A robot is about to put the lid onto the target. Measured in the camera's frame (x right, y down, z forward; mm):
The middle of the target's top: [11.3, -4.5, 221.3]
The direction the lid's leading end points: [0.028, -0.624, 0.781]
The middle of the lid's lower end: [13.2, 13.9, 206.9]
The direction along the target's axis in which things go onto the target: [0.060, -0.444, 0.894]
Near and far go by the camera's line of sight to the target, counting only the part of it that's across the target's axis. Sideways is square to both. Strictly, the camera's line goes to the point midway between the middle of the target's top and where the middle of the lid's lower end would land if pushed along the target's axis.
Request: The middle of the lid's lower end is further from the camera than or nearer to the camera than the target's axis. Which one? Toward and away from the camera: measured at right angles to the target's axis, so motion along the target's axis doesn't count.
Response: Further
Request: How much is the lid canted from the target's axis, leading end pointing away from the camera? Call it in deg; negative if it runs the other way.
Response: -12
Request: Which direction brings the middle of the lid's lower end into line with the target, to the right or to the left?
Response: Left
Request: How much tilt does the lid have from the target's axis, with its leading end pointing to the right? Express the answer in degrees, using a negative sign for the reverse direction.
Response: -2
